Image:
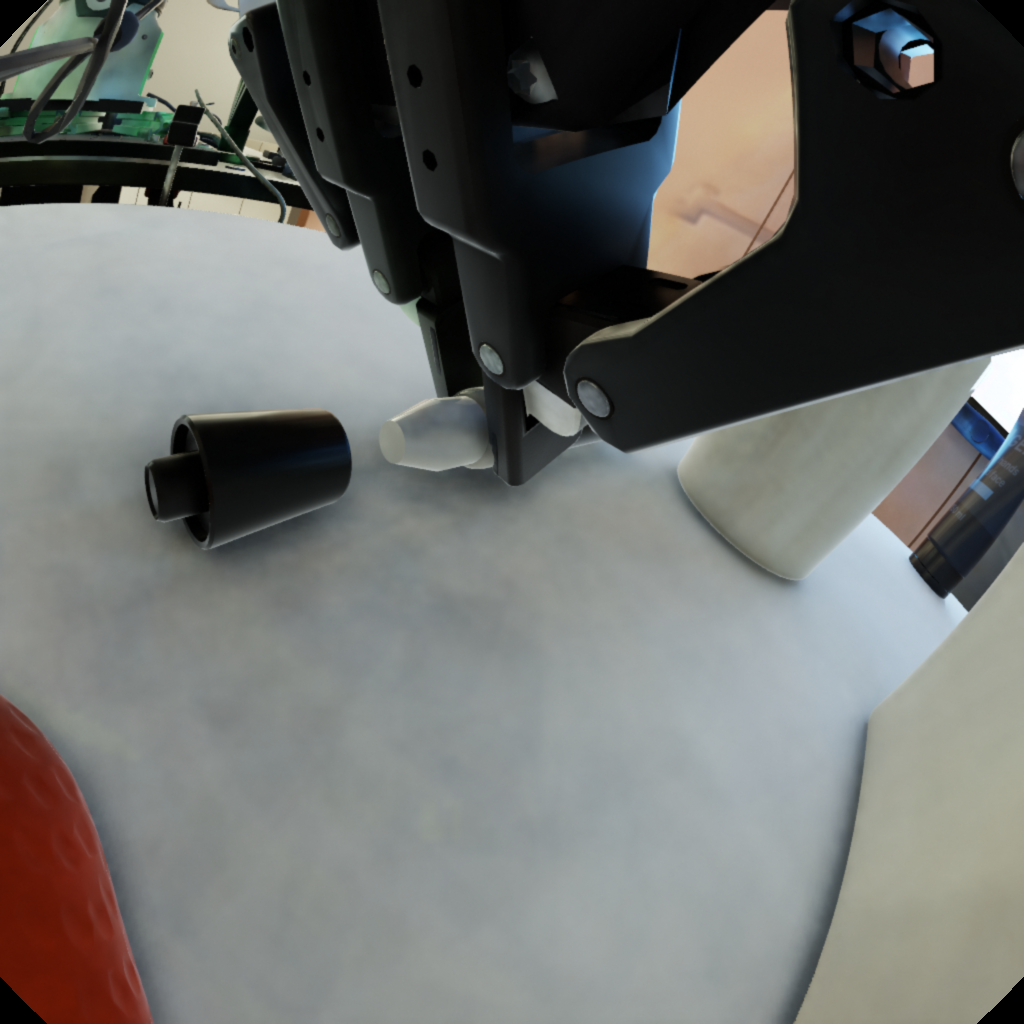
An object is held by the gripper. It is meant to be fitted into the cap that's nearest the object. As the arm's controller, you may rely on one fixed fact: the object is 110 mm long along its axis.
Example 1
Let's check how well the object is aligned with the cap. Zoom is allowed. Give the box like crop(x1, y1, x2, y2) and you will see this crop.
crop(250, 360, 490, 600)
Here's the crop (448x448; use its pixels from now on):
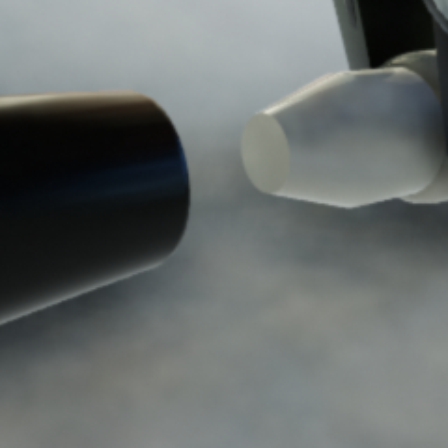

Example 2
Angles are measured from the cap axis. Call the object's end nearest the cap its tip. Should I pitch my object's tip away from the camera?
No.

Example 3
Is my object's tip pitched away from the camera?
Yes.

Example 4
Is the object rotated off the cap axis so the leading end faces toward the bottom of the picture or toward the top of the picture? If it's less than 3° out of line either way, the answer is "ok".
ok

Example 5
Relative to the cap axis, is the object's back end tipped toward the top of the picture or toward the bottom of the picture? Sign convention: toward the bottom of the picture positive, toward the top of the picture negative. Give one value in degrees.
0

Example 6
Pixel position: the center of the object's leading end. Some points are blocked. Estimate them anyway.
[264, 153]

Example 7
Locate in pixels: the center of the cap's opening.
[139, 178]

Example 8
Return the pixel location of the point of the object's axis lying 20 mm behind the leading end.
[406, 129]

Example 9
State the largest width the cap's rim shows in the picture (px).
166 px

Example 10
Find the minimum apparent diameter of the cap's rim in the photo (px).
87 px

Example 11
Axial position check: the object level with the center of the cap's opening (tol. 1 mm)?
No

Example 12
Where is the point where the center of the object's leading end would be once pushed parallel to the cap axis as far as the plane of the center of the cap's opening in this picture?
[141, 175]

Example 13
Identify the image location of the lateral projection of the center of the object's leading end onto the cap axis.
[263, 156]
